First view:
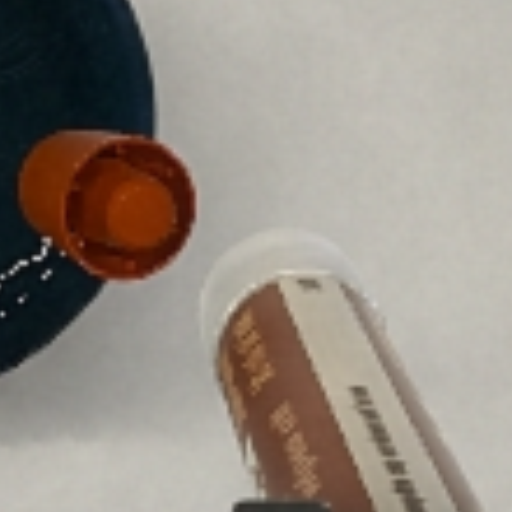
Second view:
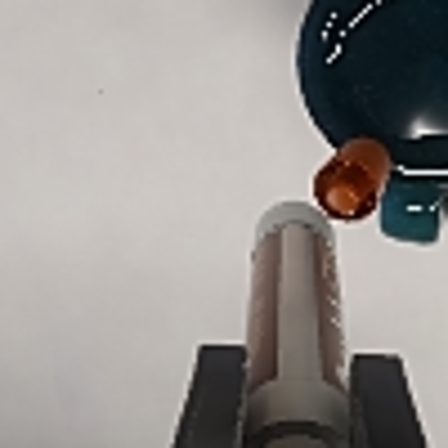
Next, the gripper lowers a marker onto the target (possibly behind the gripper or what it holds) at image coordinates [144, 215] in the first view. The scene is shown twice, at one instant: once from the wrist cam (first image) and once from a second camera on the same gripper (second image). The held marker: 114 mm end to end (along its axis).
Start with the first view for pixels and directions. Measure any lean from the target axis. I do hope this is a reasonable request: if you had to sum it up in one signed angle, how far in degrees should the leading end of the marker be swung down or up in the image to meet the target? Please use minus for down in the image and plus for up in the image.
-12°
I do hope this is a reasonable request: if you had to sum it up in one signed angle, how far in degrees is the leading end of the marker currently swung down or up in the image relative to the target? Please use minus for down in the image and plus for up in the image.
+12°
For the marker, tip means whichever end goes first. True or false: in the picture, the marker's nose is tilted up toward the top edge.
True
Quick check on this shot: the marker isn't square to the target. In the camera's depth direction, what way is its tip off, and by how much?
Away from the camera, 13°
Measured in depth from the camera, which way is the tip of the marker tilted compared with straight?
Away from the camera
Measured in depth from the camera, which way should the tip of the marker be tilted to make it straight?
Toward the camera
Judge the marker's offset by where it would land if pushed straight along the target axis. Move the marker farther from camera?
No
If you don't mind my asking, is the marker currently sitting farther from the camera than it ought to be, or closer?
farther
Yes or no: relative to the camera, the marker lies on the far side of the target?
Yes
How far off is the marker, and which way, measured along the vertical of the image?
3.9 mm toward the bottom
